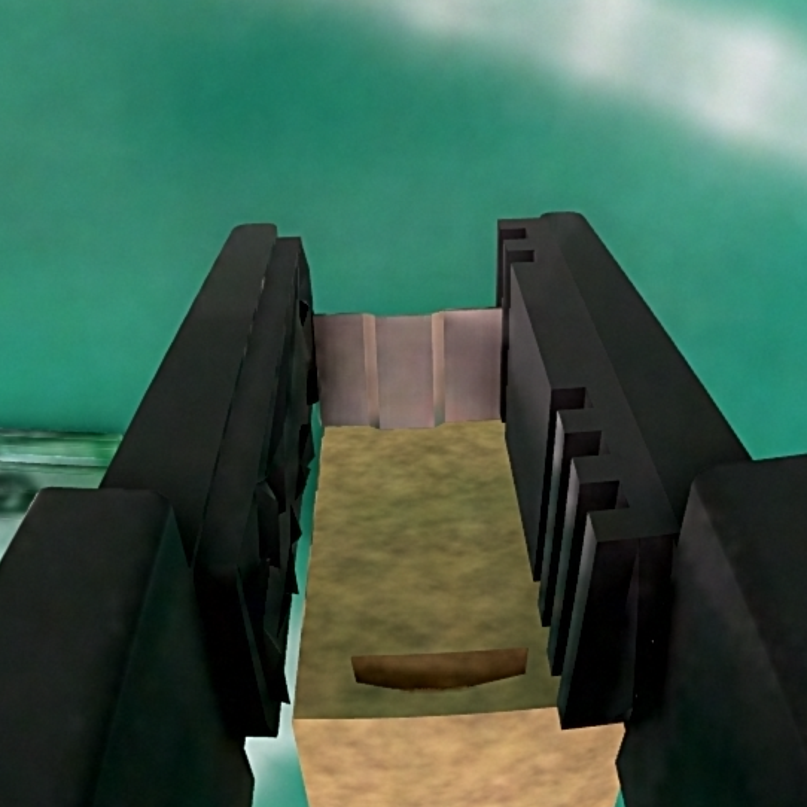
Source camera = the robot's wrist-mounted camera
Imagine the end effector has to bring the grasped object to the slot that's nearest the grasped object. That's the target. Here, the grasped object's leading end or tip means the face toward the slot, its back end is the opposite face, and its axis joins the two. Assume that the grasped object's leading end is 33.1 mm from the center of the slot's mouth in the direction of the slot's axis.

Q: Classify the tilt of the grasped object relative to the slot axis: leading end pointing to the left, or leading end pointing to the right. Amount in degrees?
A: 0 degrees
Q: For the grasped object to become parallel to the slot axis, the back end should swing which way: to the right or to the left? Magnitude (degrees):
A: 0 degrees
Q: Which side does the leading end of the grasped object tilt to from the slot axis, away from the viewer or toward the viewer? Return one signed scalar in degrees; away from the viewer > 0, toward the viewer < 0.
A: -5
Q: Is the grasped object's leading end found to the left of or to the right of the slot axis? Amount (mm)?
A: 1.9 mm left
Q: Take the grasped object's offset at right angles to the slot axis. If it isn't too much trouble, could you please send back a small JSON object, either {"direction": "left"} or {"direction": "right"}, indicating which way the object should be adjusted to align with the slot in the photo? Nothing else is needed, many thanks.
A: {"direction": "right"}
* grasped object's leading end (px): (415, 420)
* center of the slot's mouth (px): (440, 671)
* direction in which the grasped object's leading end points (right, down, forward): [0.04, 0.97, 0.25]
